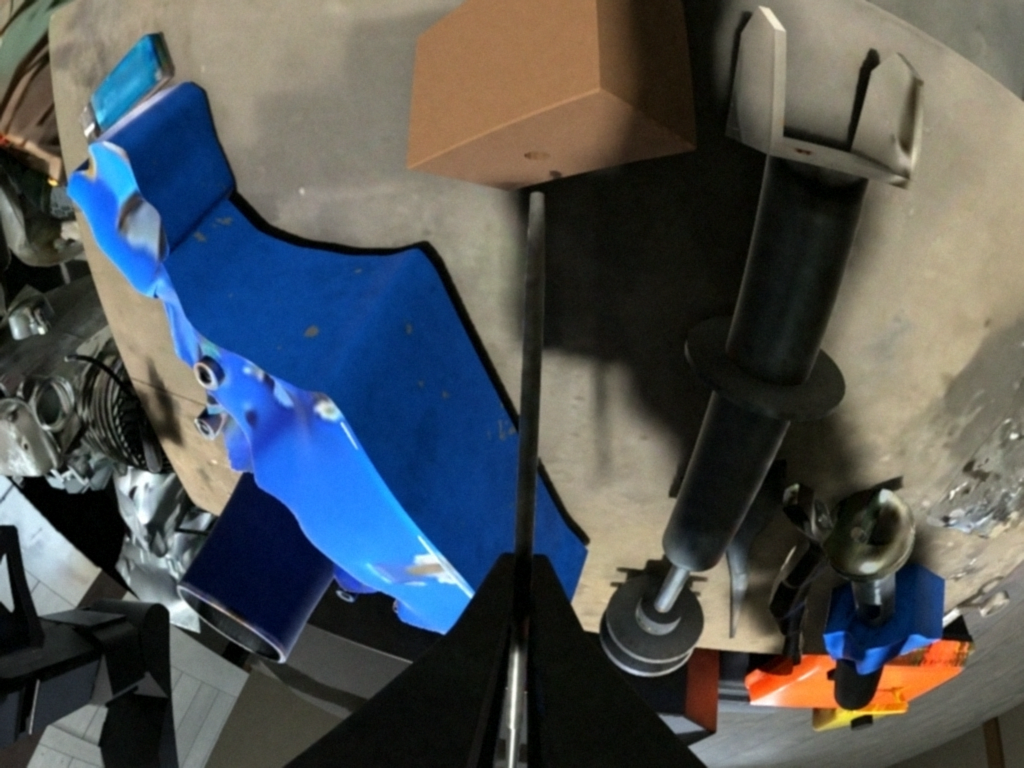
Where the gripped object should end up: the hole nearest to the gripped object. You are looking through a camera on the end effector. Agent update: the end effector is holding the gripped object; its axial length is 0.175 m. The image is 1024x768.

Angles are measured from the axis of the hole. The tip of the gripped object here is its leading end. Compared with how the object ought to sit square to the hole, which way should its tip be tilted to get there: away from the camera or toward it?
Toward it
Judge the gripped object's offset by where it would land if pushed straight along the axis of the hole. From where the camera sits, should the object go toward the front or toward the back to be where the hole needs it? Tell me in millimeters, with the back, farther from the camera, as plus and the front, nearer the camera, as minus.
+2.5 mm
